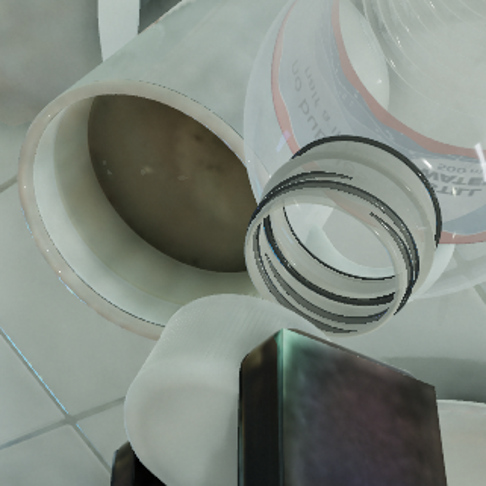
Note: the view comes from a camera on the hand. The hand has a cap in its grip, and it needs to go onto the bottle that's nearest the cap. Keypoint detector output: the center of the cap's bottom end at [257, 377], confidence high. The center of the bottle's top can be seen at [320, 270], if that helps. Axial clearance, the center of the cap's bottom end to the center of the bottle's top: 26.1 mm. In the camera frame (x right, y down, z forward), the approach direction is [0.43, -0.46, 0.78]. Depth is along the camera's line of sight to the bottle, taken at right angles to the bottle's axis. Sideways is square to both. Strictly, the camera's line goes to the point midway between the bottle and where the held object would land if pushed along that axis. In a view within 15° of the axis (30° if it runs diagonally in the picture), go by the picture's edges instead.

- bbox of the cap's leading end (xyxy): [162, 292, 360, 456]
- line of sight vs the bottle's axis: 40°
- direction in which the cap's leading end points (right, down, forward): [0.39, -0.51, 0.77]
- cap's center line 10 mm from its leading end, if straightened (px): [224, 430]
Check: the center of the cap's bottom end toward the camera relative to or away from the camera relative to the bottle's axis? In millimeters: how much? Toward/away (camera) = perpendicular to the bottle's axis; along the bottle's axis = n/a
toward, 1.9 mm
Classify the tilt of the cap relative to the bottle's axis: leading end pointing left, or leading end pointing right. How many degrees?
left, 3°
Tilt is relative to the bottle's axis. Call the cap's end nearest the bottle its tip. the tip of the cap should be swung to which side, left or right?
right
